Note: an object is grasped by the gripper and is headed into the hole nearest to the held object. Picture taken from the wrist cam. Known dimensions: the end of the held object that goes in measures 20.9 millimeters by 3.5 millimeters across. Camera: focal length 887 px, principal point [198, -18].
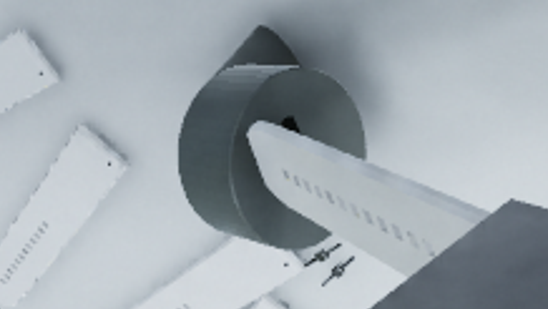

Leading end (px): [258, 153]
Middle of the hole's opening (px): [302, 158]
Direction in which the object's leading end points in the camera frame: [-0.38, -0.05, 0.92]
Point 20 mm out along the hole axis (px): [362, 167]
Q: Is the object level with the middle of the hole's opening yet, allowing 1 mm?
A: Yes
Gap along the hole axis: 1 mm
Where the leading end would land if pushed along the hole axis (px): [255, 153]
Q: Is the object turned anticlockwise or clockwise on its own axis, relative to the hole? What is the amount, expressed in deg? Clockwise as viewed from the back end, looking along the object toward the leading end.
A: Clockwise, 5°
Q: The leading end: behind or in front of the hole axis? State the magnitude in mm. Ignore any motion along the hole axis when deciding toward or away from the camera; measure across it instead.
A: In front, 15 mm
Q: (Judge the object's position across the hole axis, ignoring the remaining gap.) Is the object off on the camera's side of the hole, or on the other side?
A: the camera's side
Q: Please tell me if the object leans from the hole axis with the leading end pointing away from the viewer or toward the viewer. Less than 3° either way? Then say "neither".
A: Away
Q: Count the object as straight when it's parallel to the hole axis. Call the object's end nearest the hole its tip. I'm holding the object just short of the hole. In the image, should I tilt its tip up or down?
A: Down
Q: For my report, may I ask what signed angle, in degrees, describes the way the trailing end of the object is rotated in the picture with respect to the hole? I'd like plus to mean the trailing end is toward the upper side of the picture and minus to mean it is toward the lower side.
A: -9°
